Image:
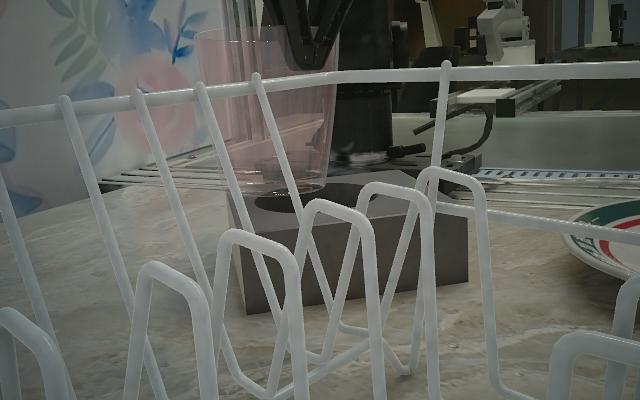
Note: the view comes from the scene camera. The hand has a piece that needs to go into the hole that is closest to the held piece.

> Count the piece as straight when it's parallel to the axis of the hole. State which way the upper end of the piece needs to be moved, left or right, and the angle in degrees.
Left, 2 degrees
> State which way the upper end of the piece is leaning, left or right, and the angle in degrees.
Right, 2 degrees
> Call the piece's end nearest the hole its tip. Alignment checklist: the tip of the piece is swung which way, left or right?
left
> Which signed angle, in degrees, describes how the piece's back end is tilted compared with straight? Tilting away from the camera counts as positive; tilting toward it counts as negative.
+5°
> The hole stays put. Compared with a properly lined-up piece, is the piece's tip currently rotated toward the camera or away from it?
The tip is rotated 5° toward the camera.
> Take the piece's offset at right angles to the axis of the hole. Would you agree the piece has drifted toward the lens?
No
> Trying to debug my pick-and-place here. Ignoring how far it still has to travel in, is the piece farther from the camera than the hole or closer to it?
Farther
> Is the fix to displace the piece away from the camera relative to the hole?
No
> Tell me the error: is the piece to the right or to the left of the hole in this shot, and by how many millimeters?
To the left, 24.5 millimeters
